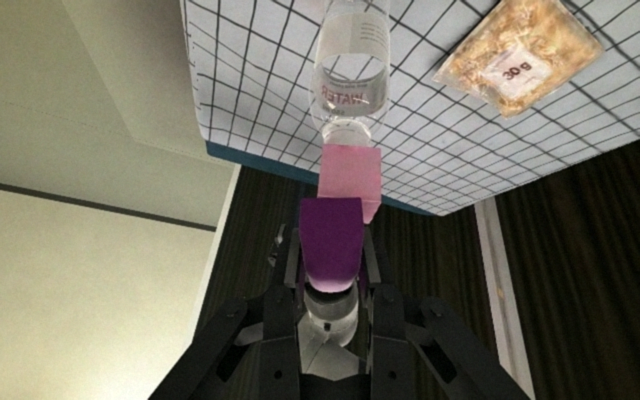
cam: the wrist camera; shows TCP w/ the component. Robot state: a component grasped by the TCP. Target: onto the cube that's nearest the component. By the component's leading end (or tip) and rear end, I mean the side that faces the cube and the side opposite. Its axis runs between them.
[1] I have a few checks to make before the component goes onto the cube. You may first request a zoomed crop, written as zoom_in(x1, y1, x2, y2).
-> zoom_in(260, 130, 440, 310)
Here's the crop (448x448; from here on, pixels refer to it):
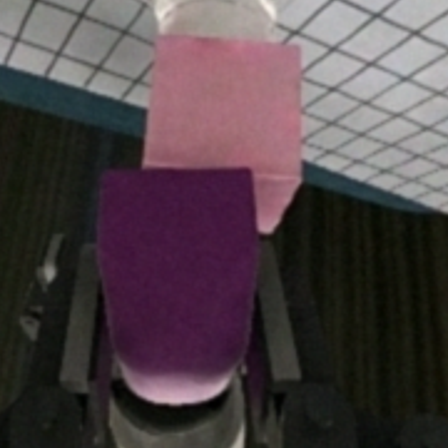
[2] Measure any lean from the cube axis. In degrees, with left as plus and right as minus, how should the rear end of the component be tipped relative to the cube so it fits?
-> +7°
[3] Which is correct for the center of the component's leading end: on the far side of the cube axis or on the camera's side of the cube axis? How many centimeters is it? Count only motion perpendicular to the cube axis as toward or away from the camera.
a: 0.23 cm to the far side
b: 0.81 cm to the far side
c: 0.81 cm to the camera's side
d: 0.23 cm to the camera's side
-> b
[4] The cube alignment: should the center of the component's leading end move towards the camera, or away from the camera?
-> Towards
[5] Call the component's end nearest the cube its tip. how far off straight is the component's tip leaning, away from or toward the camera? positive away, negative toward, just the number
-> +4°
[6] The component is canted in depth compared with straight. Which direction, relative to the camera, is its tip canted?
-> Away from the camera
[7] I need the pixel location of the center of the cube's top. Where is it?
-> (214, 204)
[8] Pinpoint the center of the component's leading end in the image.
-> (176, 229)
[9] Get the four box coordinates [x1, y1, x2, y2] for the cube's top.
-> [139, 165, 303, 235]
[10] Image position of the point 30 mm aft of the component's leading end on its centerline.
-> (179, 354)
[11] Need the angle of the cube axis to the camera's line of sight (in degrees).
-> 68°
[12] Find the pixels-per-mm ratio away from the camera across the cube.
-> 1.6
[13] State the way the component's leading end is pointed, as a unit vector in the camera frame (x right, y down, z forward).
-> [0.00, -0.88, 0.48]
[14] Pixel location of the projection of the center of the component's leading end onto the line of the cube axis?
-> (212, 221)
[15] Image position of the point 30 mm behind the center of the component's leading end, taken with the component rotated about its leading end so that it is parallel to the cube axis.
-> (164, 355)
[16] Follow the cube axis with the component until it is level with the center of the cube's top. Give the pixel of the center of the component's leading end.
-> (178, 213)
